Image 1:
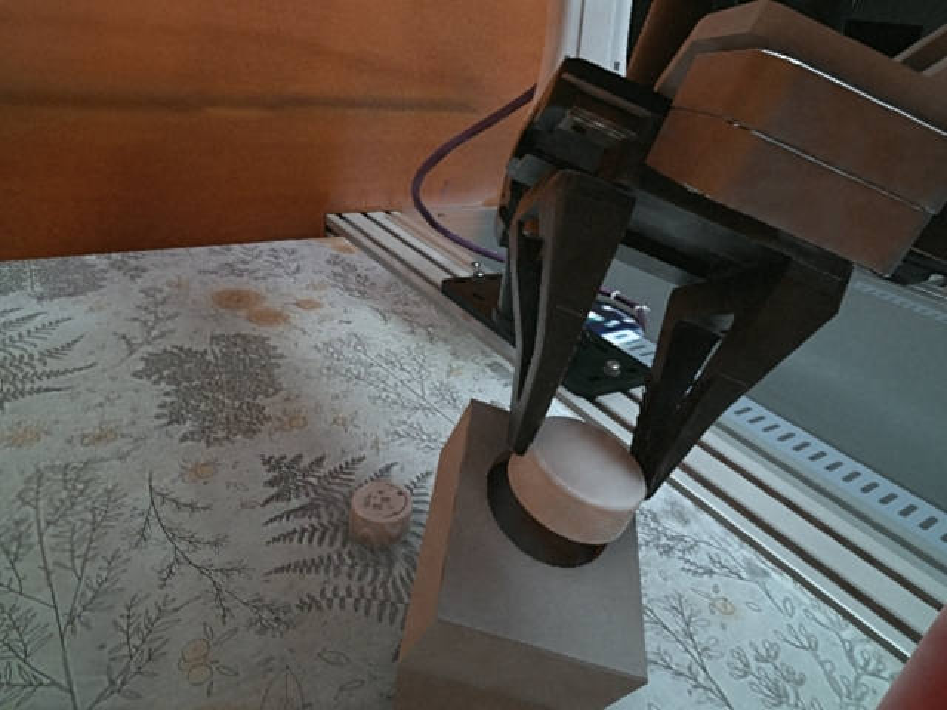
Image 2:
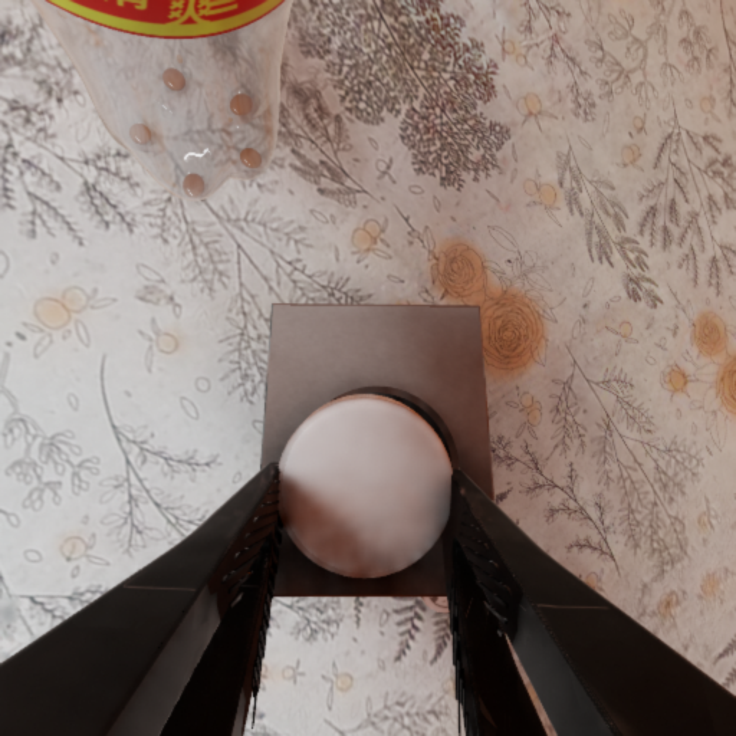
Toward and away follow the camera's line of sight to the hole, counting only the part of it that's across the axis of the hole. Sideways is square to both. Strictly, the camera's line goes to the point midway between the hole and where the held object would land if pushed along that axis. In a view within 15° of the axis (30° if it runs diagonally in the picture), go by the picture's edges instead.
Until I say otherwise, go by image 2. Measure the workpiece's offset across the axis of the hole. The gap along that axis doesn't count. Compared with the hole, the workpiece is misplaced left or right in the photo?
Left
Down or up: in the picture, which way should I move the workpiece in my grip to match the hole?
up
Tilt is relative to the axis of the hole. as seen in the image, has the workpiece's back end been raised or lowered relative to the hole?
it's been lowered.
